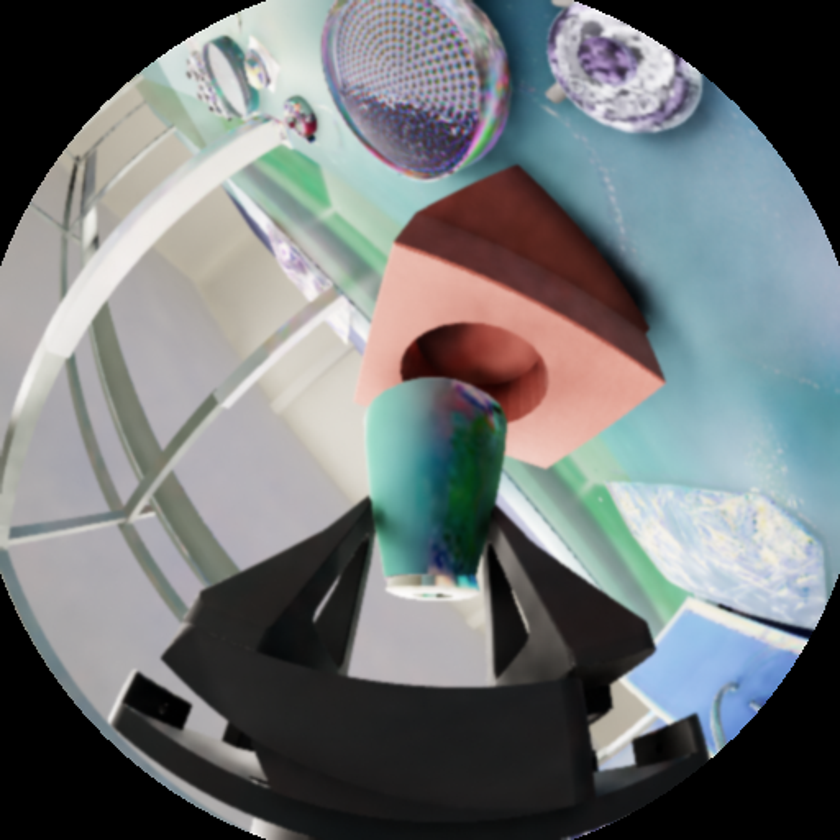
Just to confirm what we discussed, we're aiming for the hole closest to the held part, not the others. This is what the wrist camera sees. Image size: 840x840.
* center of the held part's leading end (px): [435, 424]
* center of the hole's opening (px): [473, 382]
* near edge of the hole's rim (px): [486, 323]
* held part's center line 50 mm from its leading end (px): [430, 533]
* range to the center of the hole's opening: 13.3 cm
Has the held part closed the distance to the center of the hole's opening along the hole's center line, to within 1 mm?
no
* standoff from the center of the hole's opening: 13.8 mm
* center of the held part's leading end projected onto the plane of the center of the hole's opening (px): [440, 400]
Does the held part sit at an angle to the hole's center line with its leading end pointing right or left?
left
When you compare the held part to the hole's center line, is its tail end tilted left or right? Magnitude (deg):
right, 8°
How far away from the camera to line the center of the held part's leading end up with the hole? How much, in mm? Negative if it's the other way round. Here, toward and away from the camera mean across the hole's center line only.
-15.9
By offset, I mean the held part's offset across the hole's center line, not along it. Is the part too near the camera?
No
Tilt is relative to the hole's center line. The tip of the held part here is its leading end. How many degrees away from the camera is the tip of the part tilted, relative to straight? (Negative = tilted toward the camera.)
5°
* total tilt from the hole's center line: 10°
